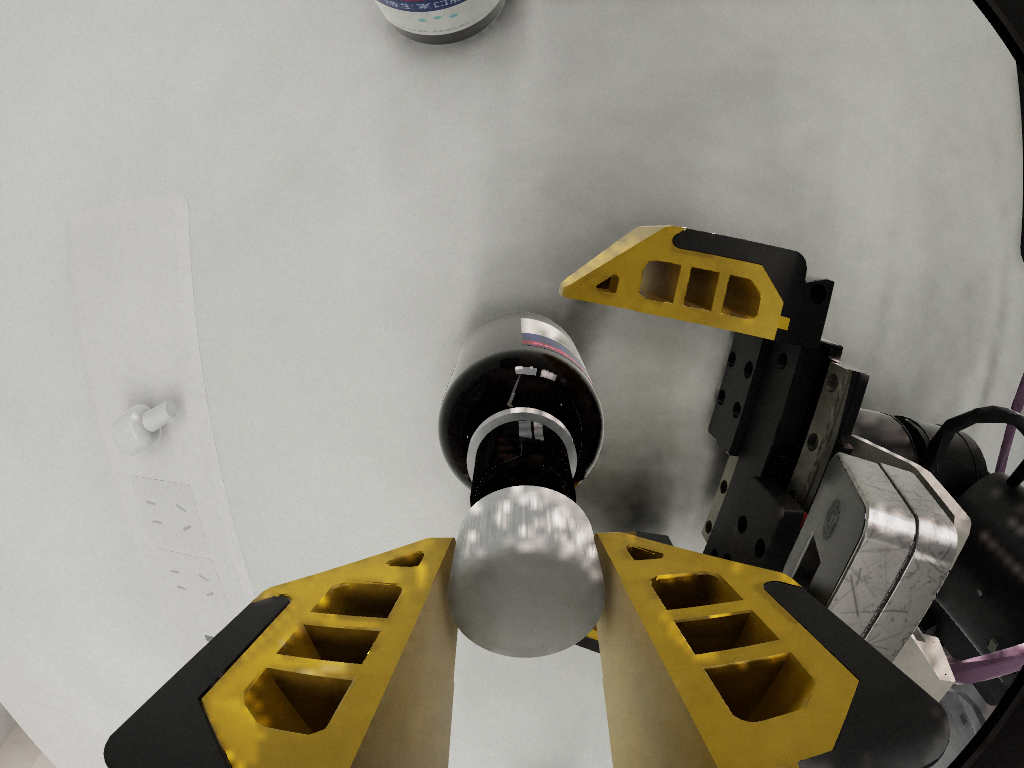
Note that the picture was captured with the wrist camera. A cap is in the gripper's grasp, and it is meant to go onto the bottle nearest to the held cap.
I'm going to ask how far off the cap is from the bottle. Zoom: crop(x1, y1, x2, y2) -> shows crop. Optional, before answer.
crop(400, 490, 640, 730)
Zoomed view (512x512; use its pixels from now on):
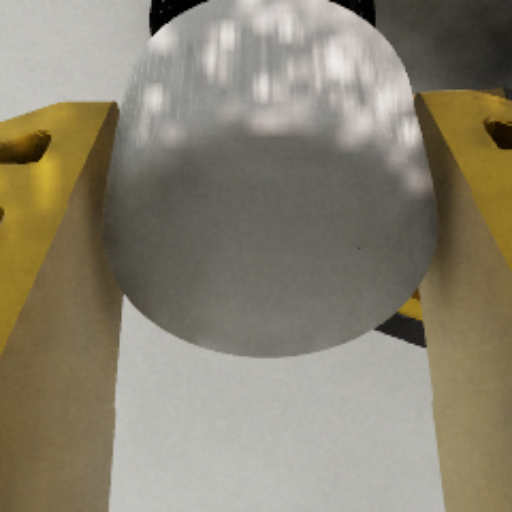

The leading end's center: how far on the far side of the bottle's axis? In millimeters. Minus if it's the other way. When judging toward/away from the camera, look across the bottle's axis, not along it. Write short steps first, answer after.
Leading end at (267, 117), bottle at (262, 24)
Gap along the axis ≈ 12.1 mm
Pushed straight on, it lands at (264, 47)
Its miss has a component of 22.3 px away from the camera
Scale that way ≈ 8.08 px/mm
Offset = 22.3 / 8.08 = 2.8 mm
=> 2.8

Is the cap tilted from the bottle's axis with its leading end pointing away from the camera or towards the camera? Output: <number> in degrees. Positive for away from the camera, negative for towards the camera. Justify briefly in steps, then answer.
Leading end at (267, 117)
10 mm back along its center line: (268, 180)
If it were straight, that would be at (269, 185)
The difference has a component of 5.1 px towards the camera
At about 8.6 px/mm, that's 5.1 / 8.6 = 0.6 mm
Its rear end leans asin(0.6 / 10) = 3° that way, so its leading end points away from the camera
=> 3
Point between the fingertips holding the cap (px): (267, 143)
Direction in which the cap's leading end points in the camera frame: [0.01, -0.27, 0.96]
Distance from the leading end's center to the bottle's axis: 2.8 mm
